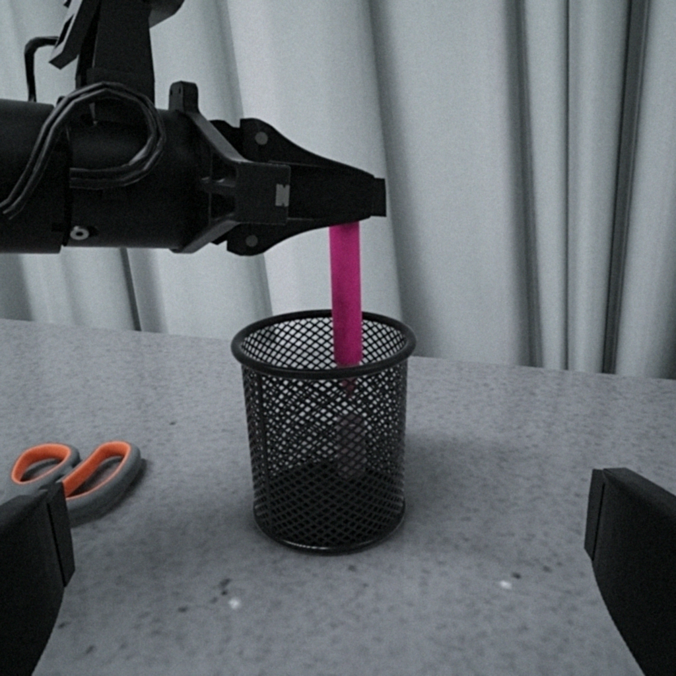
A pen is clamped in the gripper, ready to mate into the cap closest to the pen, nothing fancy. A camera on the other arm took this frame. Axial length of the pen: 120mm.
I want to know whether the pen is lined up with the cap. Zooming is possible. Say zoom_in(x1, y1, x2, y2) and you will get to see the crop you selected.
zoom_in(270, 330, 400, 460)
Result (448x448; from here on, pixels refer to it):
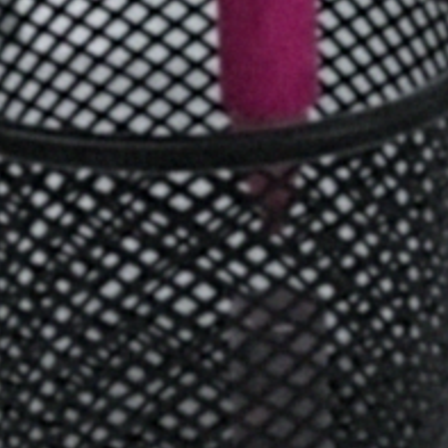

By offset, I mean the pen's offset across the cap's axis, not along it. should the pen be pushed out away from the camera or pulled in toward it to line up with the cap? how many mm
pushed out away from the camera, 7.9 mm

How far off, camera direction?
7.9 mm too close to the camera.

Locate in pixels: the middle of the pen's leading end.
(273,231)

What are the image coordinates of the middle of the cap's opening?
(277,307)

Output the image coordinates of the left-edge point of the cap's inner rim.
(234,308)

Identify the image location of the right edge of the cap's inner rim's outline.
(321,306)

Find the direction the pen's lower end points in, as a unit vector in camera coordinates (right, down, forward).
[0.03, 0.94, 0.33]

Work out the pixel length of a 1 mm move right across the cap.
6.0

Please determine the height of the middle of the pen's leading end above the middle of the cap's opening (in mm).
17.6 mm

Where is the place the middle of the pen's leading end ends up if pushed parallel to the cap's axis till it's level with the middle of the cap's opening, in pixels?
(274,329)
